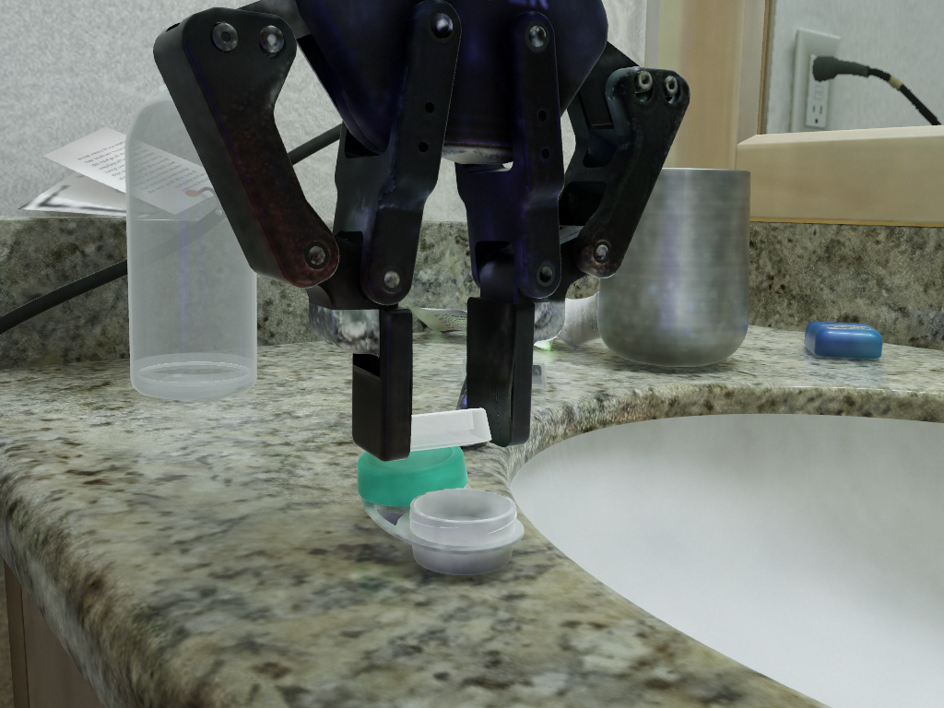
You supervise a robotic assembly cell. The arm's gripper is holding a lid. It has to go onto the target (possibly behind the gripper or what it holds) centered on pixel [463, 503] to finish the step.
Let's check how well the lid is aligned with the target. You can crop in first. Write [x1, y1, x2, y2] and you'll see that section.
[310, 330, 560, 580]
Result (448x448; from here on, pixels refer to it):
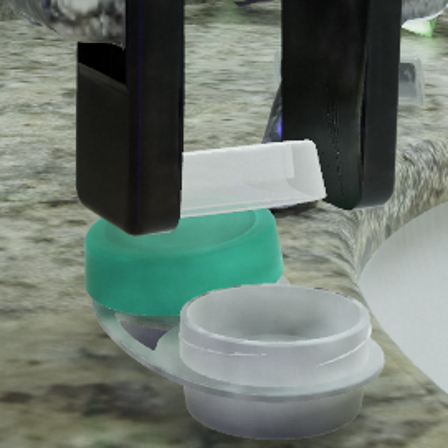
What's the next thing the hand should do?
Tilt the lid's rear end 7° right and 13° toward the camera, pivoting on its leading end. Move the lid 8.2 mm right and 11.8 mm toward the camera. Then slide it straight on.
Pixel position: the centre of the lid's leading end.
x=219, y=209
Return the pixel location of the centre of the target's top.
x=274, y=311
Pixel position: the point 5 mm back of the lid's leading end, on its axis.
x=216, y=175
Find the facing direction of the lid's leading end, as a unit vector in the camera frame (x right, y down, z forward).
[0.11, 0.99, -0.06]
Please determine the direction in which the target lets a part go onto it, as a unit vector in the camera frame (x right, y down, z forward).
[-0.02, 0.99, 0.16]
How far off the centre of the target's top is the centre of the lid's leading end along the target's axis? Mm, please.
11.7 mm
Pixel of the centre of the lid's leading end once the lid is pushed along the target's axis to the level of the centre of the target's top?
x=219, y=285
